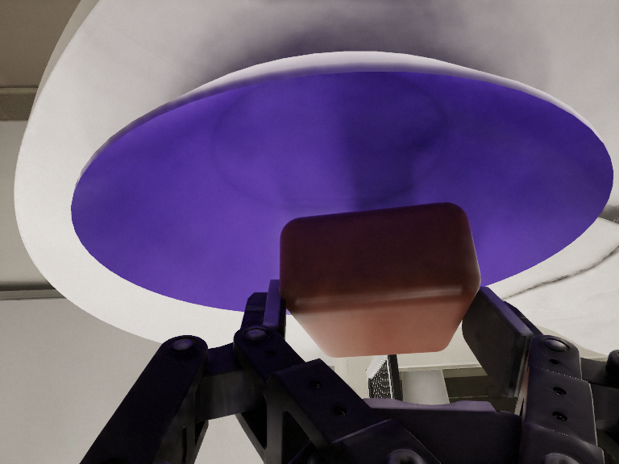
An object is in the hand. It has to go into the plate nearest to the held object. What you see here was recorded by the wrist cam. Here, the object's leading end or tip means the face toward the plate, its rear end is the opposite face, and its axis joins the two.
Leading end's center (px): [374, 256]
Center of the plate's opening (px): [336, 249]
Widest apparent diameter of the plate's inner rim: 530 px
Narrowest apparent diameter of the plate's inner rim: 235 px
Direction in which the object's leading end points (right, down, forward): [-0.03, -0.90, 0.44]
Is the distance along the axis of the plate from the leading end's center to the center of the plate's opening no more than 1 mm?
Yes
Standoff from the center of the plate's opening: 1 mm
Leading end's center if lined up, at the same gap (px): [336, 251]
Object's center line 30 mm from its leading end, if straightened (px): [382, 324]
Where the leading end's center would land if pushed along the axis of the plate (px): [374, 255]
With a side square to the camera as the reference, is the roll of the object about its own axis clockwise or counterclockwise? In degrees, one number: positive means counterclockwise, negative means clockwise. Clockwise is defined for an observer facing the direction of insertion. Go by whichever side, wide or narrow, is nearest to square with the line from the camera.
0.3
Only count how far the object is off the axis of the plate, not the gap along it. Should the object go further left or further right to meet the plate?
left
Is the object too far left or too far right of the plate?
right
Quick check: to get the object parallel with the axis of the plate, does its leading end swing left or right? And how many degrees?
Left, 0.8°
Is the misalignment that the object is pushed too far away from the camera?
Yes
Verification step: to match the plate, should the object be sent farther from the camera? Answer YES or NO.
NO
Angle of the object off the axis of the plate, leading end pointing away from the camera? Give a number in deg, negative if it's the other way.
0.4
